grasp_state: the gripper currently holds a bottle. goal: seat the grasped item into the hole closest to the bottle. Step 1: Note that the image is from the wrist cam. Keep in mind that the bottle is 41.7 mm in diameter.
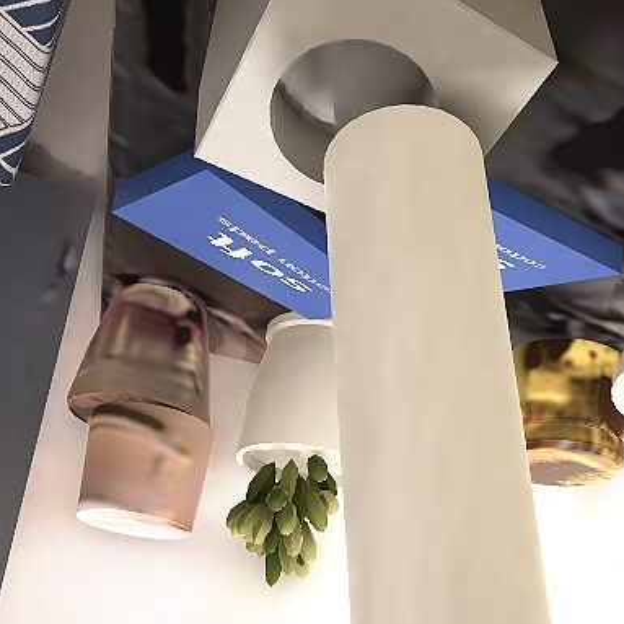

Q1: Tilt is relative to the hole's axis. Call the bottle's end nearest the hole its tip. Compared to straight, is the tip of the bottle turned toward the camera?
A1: Yes
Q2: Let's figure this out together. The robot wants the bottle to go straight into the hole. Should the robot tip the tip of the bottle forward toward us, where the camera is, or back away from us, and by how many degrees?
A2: Back away from us, 9 degrees.
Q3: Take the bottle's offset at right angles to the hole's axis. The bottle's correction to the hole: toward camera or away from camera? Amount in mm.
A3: Toward camera, 11.5 mm.
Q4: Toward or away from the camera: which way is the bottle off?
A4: Away from the camera
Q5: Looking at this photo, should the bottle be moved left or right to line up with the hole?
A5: It should be moved left.
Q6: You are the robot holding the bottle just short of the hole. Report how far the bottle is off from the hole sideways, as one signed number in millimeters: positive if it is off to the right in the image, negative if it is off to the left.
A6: +11.3 mm
